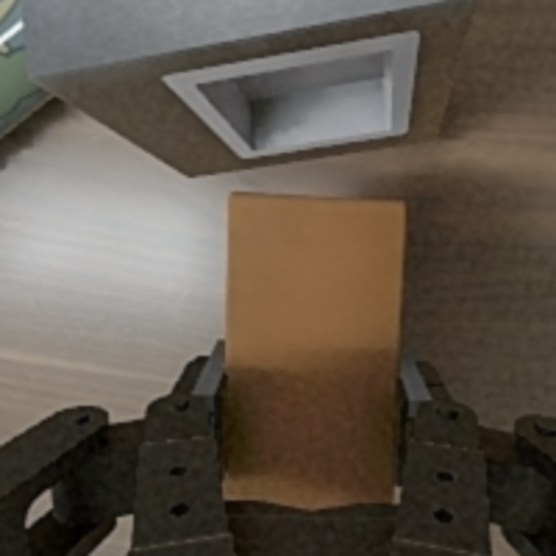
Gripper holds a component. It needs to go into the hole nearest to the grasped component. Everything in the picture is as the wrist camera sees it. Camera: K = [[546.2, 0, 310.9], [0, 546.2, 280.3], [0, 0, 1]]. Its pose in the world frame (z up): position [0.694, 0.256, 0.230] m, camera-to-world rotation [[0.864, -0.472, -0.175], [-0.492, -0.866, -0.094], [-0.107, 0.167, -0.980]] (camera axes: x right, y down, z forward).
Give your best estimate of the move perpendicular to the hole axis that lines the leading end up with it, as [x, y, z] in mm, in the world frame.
[0.8, -0.2, 0.7]
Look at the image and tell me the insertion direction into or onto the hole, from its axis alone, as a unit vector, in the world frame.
[0.36, 0.91, -0.20]
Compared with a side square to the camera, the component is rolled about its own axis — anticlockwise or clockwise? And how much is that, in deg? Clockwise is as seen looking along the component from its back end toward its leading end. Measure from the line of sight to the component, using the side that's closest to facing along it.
0°
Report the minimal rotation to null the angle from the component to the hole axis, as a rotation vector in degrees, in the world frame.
[-5, 4, 11]
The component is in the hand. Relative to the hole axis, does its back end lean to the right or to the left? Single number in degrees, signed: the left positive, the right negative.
10
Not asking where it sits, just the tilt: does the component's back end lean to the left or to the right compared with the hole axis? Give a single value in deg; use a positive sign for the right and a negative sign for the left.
-10
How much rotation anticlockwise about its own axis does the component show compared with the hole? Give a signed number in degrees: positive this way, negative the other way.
-8
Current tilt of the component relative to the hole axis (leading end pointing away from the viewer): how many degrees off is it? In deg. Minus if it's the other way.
-8
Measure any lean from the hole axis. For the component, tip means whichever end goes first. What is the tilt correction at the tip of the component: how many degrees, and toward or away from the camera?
8° away from the camera
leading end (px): (317, 202)
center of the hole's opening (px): (308, 110)
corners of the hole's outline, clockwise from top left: (193, 84), (393, 49), (391, 129), (253, 151)
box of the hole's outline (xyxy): [193, 49, 393, 151]
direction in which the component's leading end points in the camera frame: [0.06, -0.99, -0.08]
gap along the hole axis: 25.7 mm
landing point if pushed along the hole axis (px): (306, 112)
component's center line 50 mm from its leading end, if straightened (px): (338, 382)
